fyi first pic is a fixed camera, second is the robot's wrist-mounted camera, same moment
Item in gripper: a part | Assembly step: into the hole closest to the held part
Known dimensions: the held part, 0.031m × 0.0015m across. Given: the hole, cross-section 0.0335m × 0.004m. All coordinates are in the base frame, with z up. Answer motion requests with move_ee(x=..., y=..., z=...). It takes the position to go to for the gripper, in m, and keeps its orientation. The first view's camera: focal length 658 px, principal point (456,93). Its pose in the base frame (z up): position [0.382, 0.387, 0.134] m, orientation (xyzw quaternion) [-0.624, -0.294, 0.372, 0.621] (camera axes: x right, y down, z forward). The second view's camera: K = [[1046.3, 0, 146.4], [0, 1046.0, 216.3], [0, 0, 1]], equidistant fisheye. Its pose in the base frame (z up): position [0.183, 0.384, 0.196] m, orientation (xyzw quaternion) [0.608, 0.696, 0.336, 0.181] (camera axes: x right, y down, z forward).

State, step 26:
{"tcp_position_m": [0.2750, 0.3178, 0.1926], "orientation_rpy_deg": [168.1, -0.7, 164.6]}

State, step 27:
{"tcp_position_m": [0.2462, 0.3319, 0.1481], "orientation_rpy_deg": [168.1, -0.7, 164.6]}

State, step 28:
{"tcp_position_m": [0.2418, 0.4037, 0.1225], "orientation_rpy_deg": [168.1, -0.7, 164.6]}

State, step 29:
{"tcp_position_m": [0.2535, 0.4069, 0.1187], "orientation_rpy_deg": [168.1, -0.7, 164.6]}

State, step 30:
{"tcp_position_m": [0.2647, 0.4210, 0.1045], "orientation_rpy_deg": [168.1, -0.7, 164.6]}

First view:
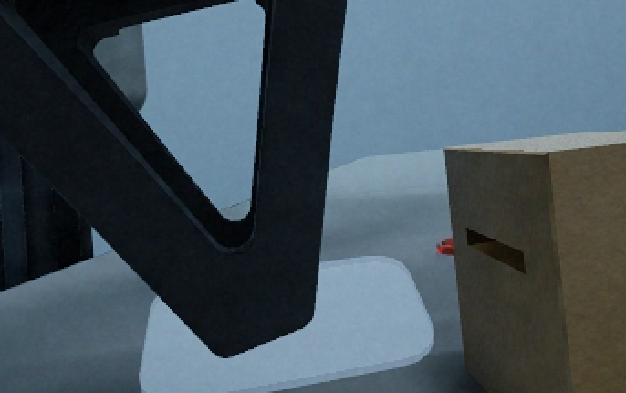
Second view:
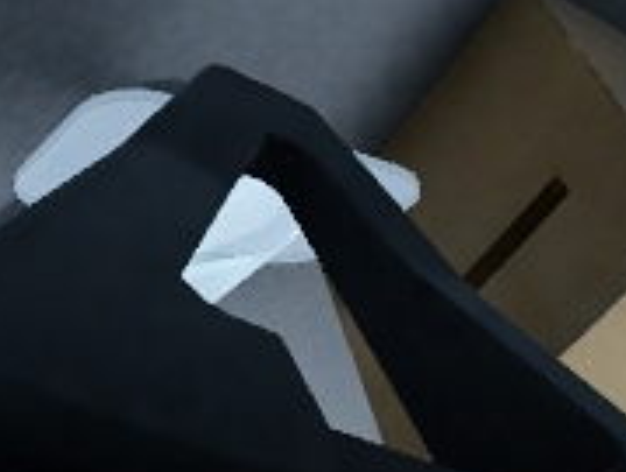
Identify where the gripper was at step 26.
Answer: [0.2750, 0.3178, 0.1926]
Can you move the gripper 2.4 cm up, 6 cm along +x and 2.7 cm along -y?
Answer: move_ee(x=0.3247, y=0.3940, z=0.1285)
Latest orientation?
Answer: [168.1, -0.7, 164.6]
